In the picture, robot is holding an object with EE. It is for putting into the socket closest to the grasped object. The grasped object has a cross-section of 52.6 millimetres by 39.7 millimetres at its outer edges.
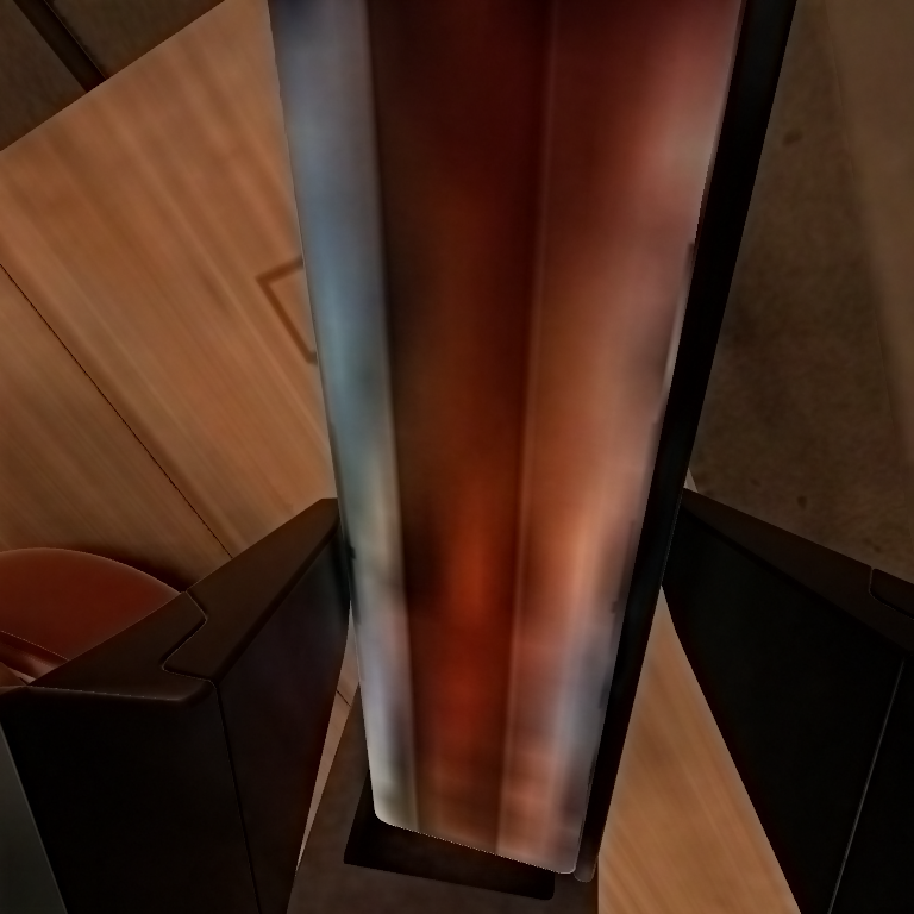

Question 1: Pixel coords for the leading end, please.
(512, 728)
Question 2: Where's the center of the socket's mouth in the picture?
(466, 756)
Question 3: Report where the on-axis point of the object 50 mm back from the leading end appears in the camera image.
(525, 549)
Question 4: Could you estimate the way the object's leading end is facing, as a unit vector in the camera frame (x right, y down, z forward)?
[0.00, 0.81, 0.59]
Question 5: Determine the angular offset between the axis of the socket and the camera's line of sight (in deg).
32.3°
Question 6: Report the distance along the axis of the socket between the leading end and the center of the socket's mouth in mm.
21.4 mm
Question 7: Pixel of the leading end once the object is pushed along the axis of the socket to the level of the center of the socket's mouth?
(505, 785)
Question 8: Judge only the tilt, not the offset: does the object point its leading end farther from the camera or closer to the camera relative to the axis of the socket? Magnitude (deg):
Farther, 0.9°
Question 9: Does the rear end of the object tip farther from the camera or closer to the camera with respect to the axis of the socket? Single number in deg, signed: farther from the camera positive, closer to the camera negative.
-0.9
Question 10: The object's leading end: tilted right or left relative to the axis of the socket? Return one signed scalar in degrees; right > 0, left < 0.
1.6
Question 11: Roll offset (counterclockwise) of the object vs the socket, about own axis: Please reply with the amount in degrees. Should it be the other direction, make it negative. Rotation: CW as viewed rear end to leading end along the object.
-6.7
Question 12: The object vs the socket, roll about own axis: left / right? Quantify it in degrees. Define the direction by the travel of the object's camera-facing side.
Left, 6.7°
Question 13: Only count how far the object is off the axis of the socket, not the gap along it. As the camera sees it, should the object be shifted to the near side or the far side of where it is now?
the far side
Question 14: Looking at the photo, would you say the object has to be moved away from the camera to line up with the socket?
Yes
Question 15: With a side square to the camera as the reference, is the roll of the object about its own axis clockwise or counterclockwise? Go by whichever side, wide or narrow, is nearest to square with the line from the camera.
Clockwise
